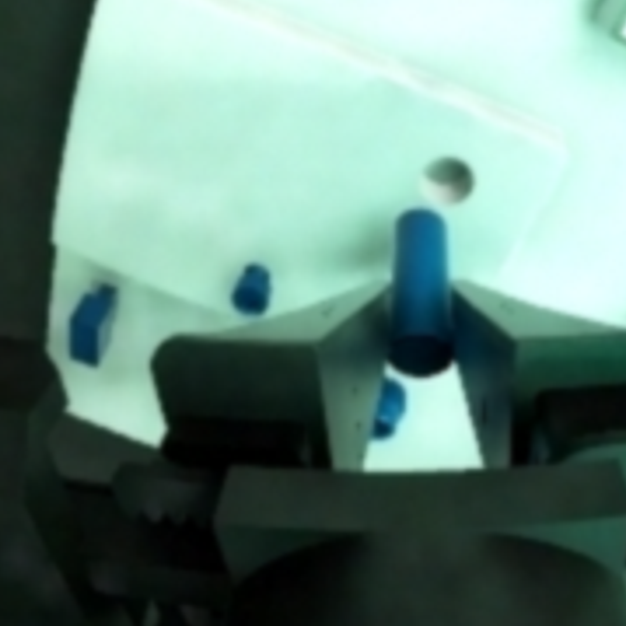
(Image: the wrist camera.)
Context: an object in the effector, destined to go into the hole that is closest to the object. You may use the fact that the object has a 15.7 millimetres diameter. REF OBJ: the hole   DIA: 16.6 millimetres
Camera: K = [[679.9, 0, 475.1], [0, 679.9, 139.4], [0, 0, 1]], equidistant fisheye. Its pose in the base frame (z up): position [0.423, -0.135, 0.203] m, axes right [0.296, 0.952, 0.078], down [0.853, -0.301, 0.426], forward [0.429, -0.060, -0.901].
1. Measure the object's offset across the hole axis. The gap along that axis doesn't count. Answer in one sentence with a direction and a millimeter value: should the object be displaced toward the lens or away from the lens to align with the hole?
It should be displaced 5 mm toward the lens.

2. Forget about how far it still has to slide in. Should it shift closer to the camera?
Yes
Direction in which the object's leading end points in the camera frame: [-0.06, -0.51, 0.85]
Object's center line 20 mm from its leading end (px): (420, 275)

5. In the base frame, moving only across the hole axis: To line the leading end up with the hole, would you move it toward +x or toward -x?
-x

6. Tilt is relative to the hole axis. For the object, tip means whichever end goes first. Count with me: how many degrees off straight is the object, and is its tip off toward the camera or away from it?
6 degrees, toward the camera.

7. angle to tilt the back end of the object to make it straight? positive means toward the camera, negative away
+6°
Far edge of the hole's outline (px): (447, 206)

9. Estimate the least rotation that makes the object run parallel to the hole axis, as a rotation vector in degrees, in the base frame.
[-2, -5, 0]
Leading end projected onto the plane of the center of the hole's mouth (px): (419, 199)
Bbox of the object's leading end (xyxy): [393, 207, 447, 249]
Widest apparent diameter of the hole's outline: 55 px
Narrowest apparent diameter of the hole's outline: 48 px
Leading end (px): (420, 228)
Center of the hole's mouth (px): (446, 182)

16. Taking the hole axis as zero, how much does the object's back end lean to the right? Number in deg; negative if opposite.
-1
